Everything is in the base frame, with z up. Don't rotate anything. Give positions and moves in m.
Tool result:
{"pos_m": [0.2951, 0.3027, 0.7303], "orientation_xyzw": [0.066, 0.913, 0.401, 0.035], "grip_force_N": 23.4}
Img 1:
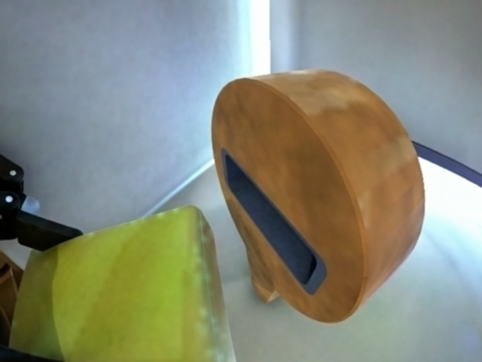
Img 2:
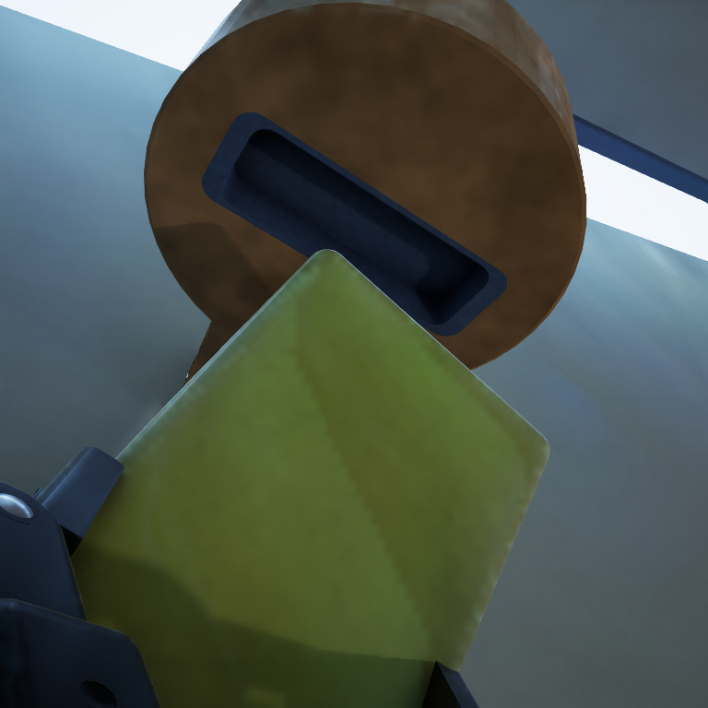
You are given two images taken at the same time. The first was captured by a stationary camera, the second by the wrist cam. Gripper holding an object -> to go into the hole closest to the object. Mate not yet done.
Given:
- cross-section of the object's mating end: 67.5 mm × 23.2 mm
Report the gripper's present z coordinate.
0.7303 m

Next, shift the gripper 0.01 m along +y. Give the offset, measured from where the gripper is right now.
[0.0000, 0.0100, 0.0000]

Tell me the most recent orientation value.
[0.066, 0.913, 0.401, 0.035]
